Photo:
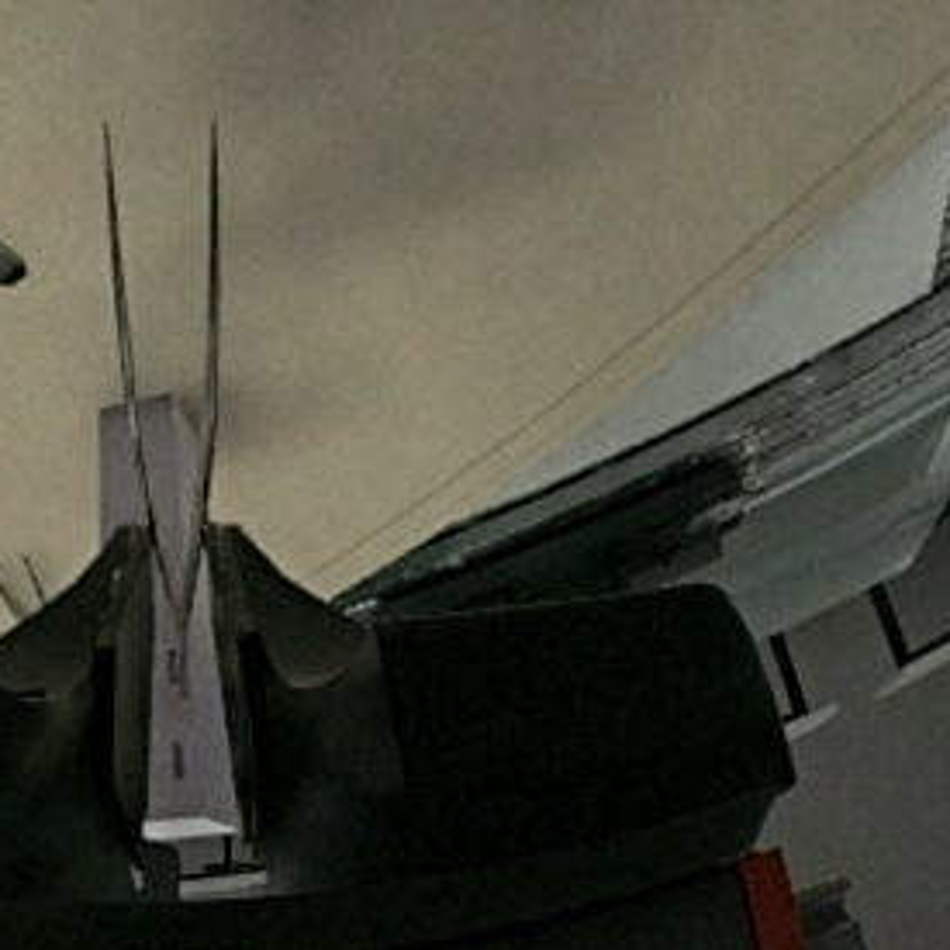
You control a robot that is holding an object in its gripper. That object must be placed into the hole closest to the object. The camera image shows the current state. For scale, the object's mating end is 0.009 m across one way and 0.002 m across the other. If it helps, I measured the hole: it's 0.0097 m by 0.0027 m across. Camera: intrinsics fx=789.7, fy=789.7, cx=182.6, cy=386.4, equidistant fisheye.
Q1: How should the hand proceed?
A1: Swing the object's back end 14.8 degrees left and 10.5 degrees down in the image, pivoting on its leading end. Move the object 3 mm left and 7 mm up in the image. Then push it straight in.
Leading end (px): [184, 690]
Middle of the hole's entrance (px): [172, 667]
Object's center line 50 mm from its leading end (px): [178, 573]
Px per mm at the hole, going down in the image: 3.8
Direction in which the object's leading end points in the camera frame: [0.02, 0.75, 0.67]
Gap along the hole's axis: 1 mm
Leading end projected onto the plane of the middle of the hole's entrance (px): [185, 692]
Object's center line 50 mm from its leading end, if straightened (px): [107, 620]
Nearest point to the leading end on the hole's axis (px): [170, 666]
